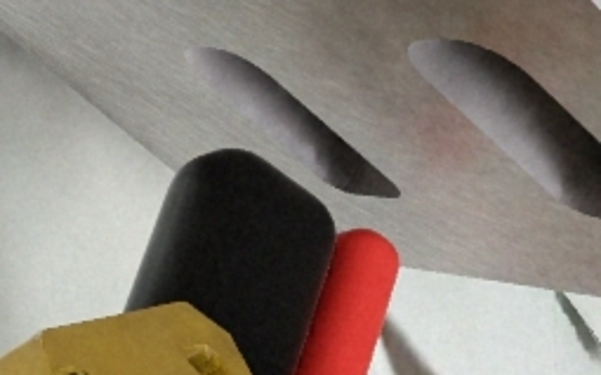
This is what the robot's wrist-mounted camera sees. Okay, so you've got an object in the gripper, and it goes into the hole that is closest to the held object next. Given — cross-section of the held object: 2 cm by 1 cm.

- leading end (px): [294, 199]
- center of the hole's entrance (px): [289, 124]
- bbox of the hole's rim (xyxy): [184, 47, 398, 198]
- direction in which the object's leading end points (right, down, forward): [0.34, -0.87, 0.36]
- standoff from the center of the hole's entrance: 5 mm
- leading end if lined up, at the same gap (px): [255, 178]
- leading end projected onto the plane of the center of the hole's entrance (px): [328, 144]

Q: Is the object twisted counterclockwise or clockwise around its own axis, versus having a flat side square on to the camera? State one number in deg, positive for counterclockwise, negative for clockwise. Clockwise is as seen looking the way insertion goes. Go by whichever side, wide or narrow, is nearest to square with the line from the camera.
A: -35

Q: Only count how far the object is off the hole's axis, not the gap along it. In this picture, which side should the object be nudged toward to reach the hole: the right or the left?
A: It should be nudged toward the left.

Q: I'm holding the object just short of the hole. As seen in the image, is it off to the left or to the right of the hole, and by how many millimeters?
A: To the right, 4 mm

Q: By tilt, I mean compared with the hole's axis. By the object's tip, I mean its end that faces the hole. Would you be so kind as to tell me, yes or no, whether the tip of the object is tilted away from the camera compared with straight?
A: Yes

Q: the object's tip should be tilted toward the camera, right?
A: yes

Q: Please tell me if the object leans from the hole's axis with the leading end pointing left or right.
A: left

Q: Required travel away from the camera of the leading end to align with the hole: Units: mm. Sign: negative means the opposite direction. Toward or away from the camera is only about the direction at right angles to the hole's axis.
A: 1
